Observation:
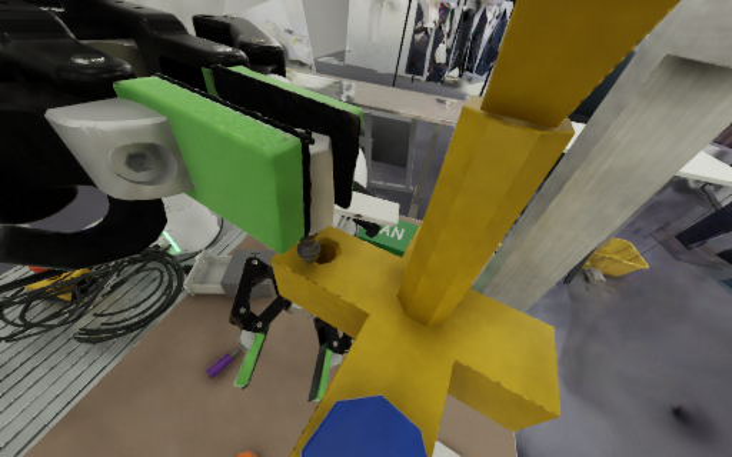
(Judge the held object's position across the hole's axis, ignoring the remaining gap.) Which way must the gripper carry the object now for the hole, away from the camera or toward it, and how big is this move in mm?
Away from the camera, 4.8 mm.
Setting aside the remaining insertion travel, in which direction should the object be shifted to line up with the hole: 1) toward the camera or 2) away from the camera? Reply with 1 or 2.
2
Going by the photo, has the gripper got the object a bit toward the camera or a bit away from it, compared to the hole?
A bit toward the camera, 4.8 mm.
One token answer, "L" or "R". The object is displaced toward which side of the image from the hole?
L
